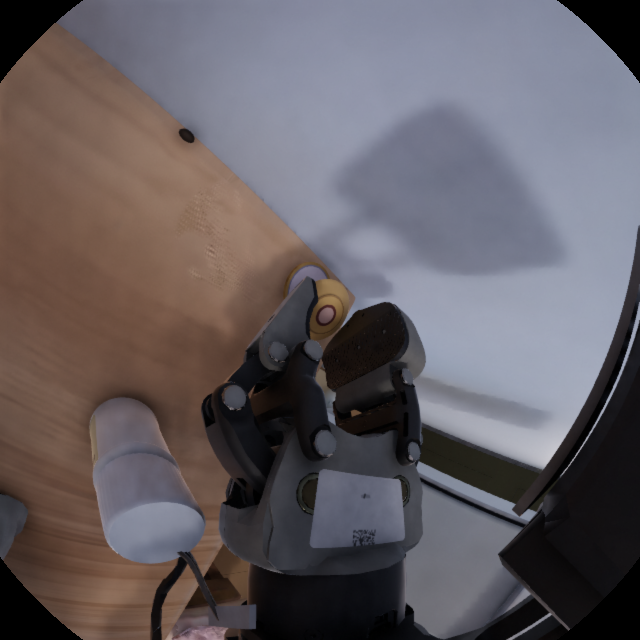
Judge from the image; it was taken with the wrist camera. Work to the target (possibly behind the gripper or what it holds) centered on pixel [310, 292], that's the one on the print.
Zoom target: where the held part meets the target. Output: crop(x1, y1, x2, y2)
crop(230, 260, 370, 400)
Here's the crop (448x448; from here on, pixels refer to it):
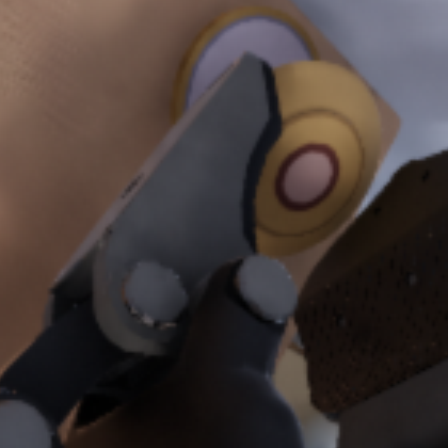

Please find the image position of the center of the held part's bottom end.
[291, 164]

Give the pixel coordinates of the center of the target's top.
[256, 103]

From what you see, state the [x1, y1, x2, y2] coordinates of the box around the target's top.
[177, 6, 323, 199]

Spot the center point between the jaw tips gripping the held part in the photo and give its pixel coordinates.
[325, 110]

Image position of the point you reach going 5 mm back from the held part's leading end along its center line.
[306, 176]

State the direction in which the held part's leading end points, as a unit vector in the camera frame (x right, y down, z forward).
[-0.49, -0.44, 0.75]

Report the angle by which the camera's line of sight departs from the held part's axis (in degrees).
40

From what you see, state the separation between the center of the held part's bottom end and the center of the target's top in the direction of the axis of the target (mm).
20

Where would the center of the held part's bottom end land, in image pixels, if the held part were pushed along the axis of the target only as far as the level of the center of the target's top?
[220, 145]

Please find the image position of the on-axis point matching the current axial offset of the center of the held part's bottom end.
[329, 118]

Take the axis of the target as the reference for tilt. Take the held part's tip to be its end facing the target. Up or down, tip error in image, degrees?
Up 16°

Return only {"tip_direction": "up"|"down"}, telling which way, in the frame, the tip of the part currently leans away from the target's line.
{"tip_direction": "up"}

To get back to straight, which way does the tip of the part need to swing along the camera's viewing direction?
Toward the camera

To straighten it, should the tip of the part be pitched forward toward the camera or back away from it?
The tip should be pitched forward toward the camera.

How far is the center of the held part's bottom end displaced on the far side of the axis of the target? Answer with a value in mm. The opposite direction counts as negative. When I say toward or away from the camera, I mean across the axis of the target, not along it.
-7
